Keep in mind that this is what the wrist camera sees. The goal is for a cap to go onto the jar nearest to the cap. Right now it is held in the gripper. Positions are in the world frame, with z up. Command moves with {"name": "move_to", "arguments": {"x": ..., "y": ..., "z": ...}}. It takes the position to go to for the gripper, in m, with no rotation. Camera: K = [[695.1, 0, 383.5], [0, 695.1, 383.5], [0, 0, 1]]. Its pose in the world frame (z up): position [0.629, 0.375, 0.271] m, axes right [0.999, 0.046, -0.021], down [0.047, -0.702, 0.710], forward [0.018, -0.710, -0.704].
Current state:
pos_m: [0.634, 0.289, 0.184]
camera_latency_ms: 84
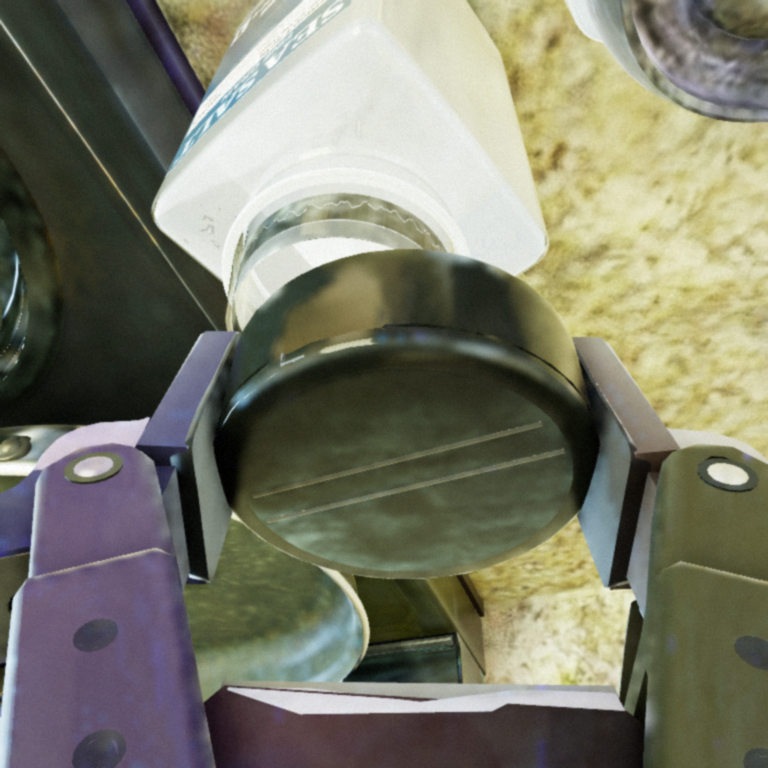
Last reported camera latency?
84 ms
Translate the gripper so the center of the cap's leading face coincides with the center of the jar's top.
{"name": "move_to", "arguments": {"x": 0.622, "y": 0.274, "z": 0.154}}
